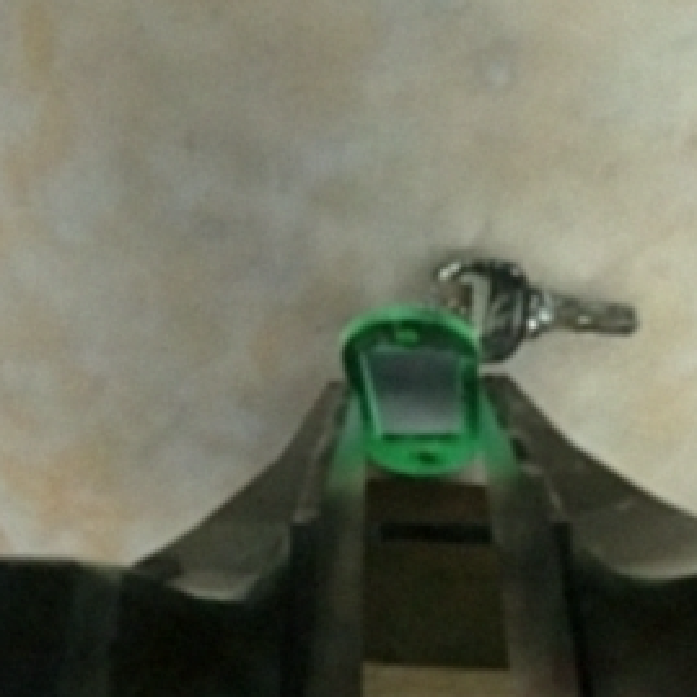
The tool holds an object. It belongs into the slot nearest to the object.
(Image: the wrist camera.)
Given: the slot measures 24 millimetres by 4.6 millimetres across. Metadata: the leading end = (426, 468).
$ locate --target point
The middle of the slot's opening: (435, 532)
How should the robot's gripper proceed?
Roll the object 2.5° clockwise, as seen from its tail end. Shift the object 0.9 mm to the right and 8.7 mm toward the viewer. Then guide it straight in.
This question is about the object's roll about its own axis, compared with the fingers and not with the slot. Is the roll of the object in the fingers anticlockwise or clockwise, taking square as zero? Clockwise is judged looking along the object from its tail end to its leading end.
Clockwise
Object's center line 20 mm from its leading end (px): (418, 415)
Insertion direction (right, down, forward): [0.07, 0.64, 0.77]
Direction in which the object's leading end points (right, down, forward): [0.10, 0.63, 0.77]
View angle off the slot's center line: 24.5°
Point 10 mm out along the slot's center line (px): (433, 511)
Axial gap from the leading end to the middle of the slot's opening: 11.7 mm
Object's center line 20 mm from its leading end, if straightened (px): (421, 414)
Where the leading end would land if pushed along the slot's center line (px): (428, 495)
